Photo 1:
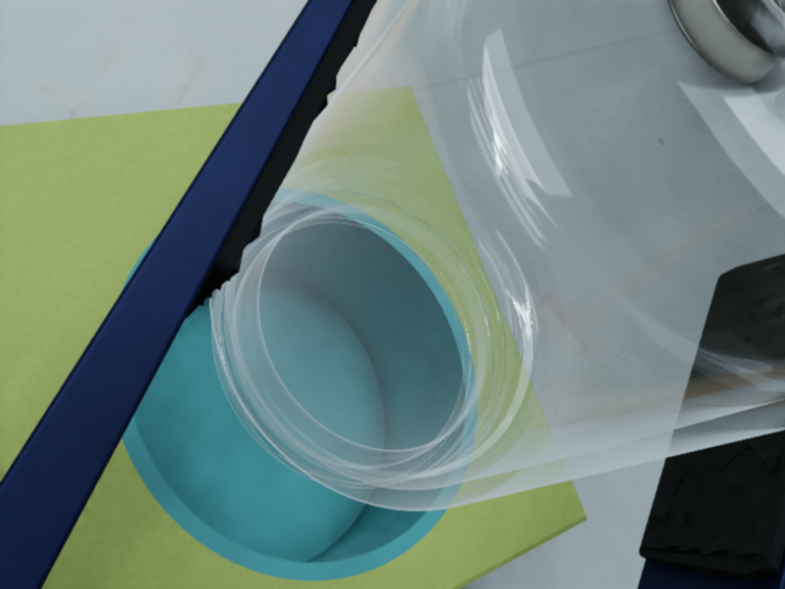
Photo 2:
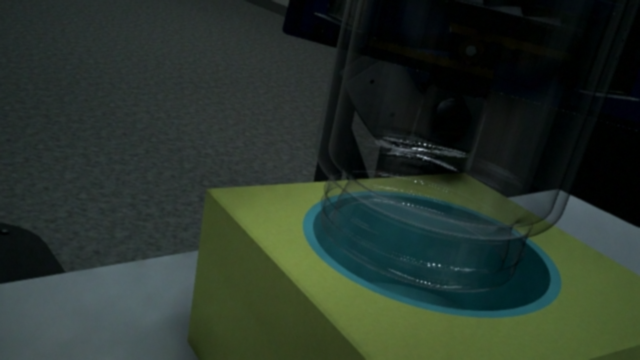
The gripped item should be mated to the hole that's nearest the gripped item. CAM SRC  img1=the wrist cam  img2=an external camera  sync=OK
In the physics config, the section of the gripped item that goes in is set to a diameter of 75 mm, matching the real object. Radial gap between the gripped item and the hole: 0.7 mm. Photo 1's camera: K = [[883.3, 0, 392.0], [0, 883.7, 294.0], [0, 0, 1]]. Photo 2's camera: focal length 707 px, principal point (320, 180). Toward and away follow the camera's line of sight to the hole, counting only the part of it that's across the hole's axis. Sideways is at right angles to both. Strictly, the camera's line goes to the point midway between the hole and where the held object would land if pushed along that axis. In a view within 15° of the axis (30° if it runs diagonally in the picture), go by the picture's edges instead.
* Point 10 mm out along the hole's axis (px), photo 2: (437, 216)
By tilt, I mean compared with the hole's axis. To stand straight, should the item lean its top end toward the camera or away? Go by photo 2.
toward
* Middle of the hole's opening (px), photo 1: (312, 370)
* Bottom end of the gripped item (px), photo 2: (416, 242)
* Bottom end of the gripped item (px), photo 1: (351, 343)
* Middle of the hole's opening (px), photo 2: (430, 244)
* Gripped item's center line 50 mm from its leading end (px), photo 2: (461, 86)
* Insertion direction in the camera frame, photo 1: [-0.50, 0.33, 0.80]
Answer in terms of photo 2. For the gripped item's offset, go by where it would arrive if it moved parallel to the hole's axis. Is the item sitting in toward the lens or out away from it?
in
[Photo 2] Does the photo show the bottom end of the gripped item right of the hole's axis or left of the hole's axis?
Left
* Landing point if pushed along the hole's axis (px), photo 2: (413, 251)
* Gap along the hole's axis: 3.3 mm
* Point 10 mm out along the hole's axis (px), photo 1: (334, 357)
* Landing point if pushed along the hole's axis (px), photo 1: (343, 347)
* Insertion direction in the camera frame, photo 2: [-0.17, 0.92, 0.36]
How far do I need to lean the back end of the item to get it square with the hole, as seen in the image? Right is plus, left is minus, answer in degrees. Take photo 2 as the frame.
-2°
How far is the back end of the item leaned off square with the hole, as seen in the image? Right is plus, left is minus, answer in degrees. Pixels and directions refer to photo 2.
2°
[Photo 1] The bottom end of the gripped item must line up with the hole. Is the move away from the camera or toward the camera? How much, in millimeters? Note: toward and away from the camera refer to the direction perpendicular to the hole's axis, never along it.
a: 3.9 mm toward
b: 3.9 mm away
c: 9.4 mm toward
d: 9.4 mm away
c
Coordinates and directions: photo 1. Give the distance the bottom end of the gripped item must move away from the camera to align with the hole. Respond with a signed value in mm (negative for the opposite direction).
-9.4
